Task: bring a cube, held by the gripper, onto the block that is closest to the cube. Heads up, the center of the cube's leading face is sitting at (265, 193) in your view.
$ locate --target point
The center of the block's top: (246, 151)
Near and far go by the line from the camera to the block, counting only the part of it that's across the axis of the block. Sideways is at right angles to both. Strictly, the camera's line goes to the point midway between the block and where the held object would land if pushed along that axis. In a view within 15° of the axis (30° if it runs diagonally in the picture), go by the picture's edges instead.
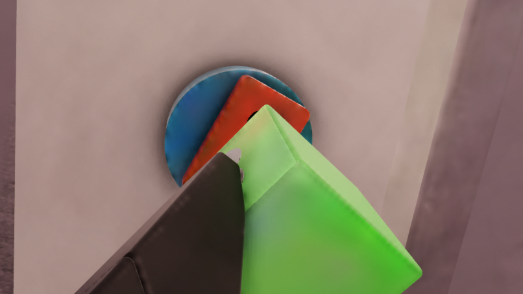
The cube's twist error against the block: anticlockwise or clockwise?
The twist error is clockwise.

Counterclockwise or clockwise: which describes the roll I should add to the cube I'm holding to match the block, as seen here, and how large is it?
Counterclockwise, 13°.

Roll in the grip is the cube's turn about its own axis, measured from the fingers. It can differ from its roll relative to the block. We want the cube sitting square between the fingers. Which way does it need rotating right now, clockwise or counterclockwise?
It needs rotating counterclockwise, by 2°.

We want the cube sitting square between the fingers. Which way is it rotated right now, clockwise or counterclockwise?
Right now it's rotated clockwise, by 2°.

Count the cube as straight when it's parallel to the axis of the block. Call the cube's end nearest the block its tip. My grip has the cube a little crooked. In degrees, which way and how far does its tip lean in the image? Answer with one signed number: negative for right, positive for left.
-4°

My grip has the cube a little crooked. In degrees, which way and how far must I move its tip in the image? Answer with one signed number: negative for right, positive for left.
4°

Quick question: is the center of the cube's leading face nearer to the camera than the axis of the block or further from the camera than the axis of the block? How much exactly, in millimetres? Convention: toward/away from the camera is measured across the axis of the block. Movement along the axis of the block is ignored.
8.9 mm nearer

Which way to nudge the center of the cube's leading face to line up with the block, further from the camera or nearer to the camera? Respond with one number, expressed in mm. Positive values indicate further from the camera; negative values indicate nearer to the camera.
8.9

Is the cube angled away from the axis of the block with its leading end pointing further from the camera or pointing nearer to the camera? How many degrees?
2 degrees nearer

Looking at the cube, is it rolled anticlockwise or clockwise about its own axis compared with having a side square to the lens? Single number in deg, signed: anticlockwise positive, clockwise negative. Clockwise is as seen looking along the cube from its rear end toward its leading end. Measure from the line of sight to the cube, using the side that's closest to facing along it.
29
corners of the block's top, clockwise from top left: (246, 73), (313, 113), (246, 222), (178, 190)
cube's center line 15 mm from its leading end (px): (279, 236)
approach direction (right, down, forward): [-0.15, -0.26, 0.95]
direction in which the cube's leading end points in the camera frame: [-0.10, -0.32, 0.94]
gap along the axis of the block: 51.5 mm
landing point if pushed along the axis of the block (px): (234, 128)
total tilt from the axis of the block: 5 degrees
